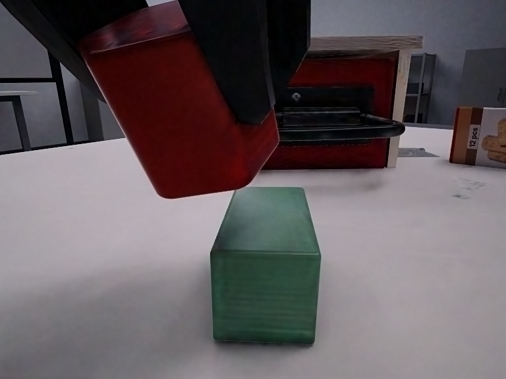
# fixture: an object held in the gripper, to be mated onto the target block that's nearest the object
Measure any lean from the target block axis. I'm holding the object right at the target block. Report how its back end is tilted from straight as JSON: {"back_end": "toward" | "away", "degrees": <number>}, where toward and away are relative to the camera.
{"back_end": "toward", "degrees": 23}

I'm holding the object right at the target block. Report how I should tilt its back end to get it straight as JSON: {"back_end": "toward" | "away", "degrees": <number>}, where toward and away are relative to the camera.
{"back_end": "away", "degrees": 23}

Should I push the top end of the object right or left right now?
Right

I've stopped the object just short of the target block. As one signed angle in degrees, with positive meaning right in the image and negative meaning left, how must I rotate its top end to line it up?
12°

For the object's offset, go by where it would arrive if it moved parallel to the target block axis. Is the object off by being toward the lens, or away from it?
Toward the lens, 5.3 mm.

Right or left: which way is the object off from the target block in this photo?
It's off to the left.
